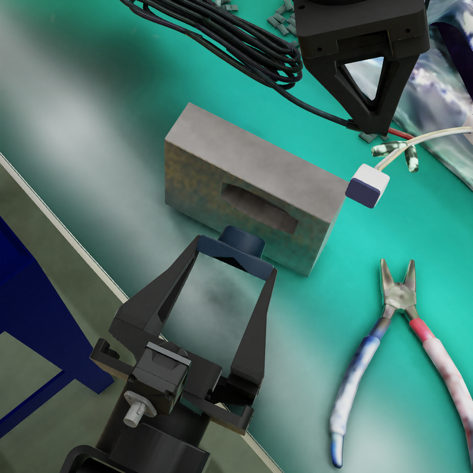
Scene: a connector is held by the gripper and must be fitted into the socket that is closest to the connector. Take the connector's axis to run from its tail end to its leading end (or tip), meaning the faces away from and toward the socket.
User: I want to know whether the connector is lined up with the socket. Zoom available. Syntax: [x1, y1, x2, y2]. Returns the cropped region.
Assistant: [190, 160, 320, 290]
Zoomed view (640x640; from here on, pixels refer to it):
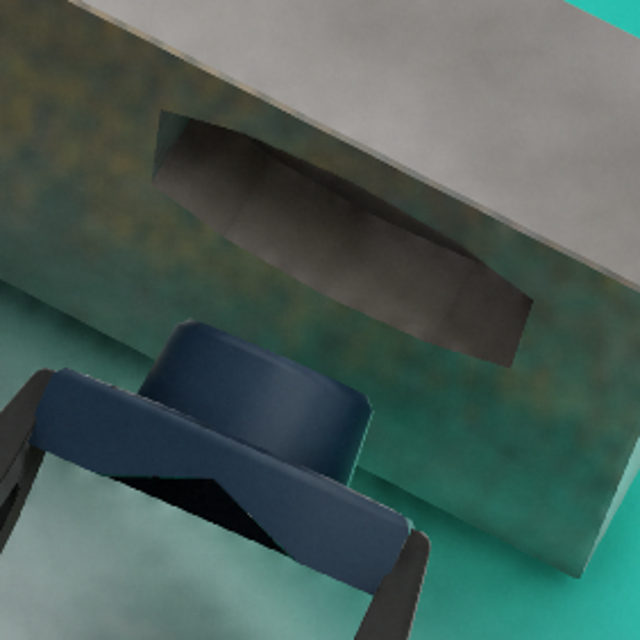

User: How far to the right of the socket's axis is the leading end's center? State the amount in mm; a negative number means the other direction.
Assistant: 1.3

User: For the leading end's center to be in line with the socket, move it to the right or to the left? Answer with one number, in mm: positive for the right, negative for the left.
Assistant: -1.3

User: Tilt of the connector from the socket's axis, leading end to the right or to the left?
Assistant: left

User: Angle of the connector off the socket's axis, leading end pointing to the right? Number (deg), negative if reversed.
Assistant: -6.7

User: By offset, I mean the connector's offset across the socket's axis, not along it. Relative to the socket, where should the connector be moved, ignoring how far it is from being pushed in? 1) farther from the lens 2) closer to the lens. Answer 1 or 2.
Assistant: 2

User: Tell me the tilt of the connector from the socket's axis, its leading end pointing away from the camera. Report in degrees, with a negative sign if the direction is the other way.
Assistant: -21.2
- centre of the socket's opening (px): [337, 240]
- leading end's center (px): [279, 358]
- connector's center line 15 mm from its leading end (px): [233, 462]
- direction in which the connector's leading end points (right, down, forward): [0.40, -0.91, 0.02]
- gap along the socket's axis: 17.9 mm
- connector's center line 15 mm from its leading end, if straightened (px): [225, 449]
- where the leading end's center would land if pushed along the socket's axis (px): [342, 251]
